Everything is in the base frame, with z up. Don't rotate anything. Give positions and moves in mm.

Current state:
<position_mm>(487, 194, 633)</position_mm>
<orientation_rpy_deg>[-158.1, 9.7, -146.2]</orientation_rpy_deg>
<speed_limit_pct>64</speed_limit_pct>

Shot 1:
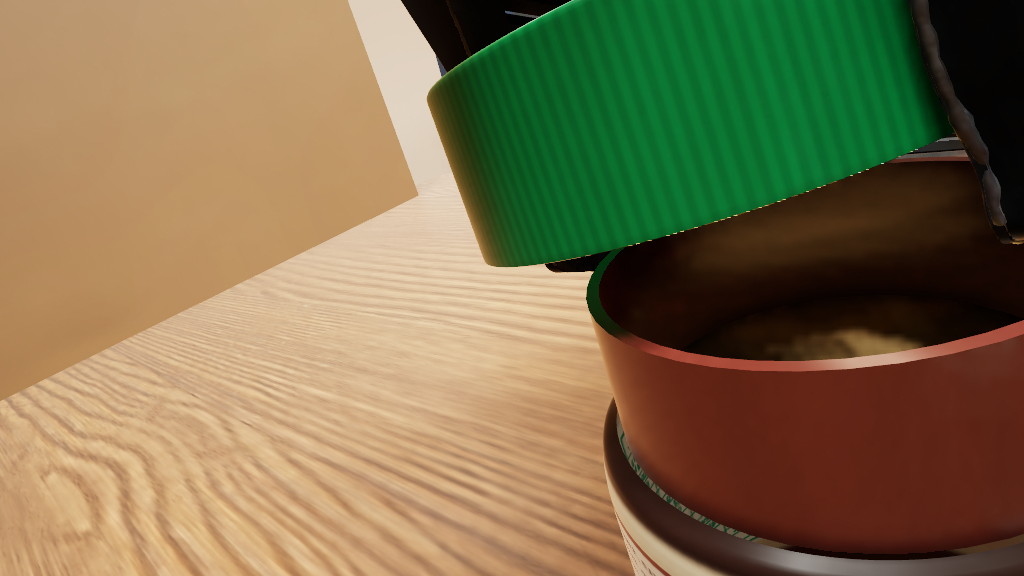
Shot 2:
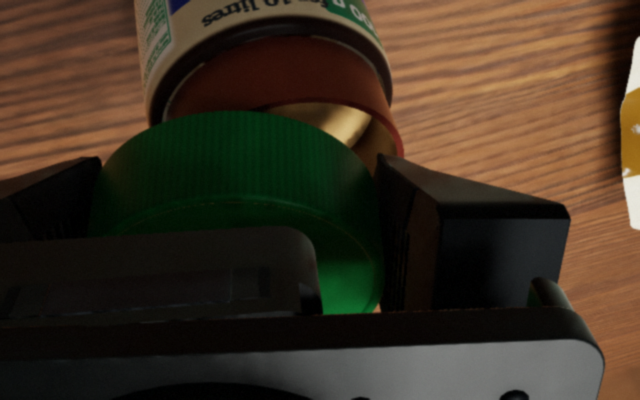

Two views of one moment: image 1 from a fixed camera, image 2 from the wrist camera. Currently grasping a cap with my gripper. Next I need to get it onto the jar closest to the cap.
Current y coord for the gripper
194

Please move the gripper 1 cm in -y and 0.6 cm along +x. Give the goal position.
(493, 184, 633)

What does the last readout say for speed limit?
64%
